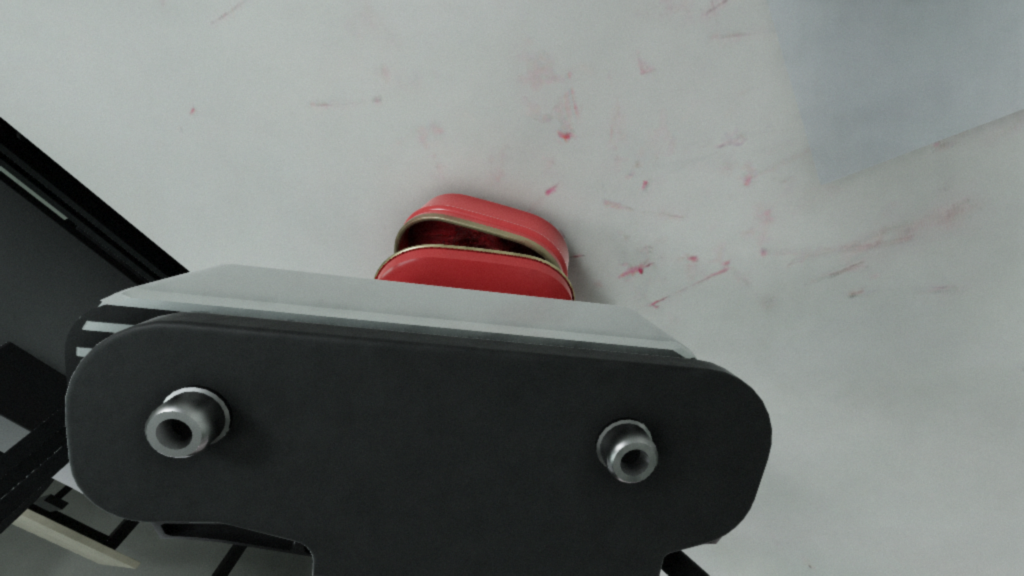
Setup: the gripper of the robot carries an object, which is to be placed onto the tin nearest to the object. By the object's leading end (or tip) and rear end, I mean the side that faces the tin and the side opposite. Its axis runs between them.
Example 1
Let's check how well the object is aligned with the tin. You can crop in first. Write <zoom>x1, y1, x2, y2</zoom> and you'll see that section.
<zoom>280, 130, 650, 500</zoom>
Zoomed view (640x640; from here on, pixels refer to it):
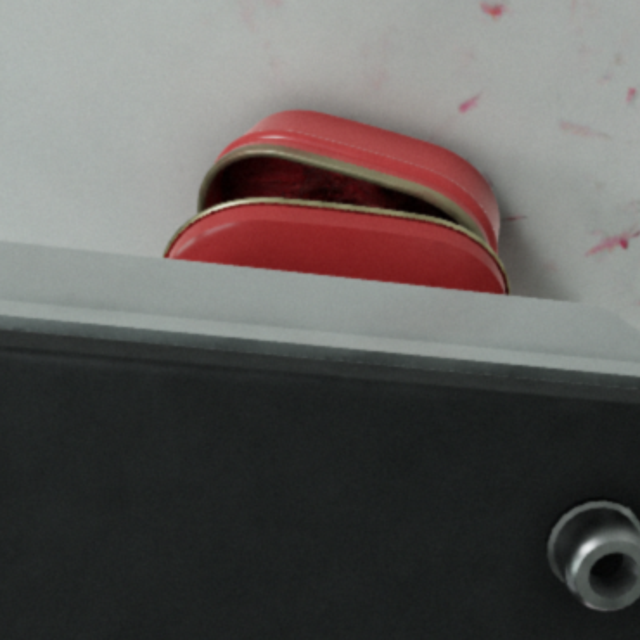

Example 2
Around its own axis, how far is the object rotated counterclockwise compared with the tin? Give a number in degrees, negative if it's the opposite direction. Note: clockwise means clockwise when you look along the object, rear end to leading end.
0

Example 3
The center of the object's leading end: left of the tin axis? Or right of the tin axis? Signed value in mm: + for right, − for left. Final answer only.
6

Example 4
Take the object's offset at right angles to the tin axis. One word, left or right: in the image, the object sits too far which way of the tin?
right

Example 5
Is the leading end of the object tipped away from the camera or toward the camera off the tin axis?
away

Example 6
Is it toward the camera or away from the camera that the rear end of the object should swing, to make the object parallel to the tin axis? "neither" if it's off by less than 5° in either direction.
away

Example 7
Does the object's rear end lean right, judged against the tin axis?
yes

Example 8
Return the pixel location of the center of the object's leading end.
[323, 403]

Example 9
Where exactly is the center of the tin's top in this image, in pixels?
[326, 350]

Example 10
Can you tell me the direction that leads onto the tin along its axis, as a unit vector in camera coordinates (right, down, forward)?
[0.25, -0.62, 0.74]

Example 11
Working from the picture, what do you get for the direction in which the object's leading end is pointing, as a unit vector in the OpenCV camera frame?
[-0.03, -0.63, 0.78]

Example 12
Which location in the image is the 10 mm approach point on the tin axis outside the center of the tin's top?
[314, 374]

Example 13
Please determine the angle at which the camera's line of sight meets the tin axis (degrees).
50°

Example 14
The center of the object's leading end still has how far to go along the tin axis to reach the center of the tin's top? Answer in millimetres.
19 mm

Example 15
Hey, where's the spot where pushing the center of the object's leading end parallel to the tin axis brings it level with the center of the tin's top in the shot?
[344, 356]
